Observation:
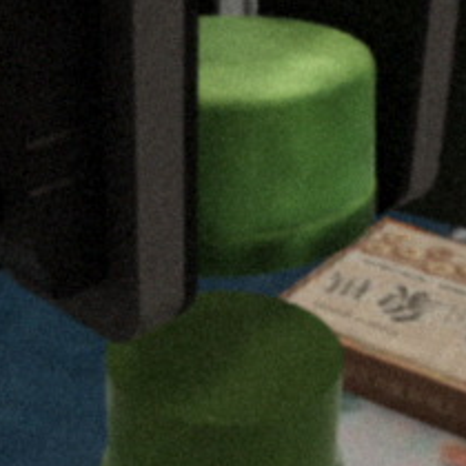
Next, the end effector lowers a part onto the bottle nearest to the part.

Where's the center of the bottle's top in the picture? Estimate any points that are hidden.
(226, 350)

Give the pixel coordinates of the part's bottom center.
(226, 210)

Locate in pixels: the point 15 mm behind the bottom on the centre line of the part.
(222, 69)

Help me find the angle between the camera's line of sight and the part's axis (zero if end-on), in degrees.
66°

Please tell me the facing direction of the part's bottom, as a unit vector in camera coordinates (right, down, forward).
[-0.01, 0.92, 0.39]

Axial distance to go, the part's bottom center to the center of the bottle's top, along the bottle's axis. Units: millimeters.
15.7 mm

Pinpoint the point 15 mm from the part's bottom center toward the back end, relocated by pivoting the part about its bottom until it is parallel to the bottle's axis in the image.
(228, 71)

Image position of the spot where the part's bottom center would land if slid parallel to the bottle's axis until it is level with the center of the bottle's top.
(224, 340)

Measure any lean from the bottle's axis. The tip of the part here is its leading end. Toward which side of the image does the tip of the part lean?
Right

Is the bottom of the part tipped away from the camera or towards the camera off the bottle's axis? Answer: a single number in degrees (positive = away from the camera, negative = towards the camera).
-3

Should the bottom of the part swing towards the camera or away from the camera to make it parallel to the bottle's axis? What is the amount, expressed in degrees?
Away, 3°

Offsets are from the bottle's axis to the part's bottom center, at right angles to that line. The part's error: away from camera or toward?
Away from the camera.

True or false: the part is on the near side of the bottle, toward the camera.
False
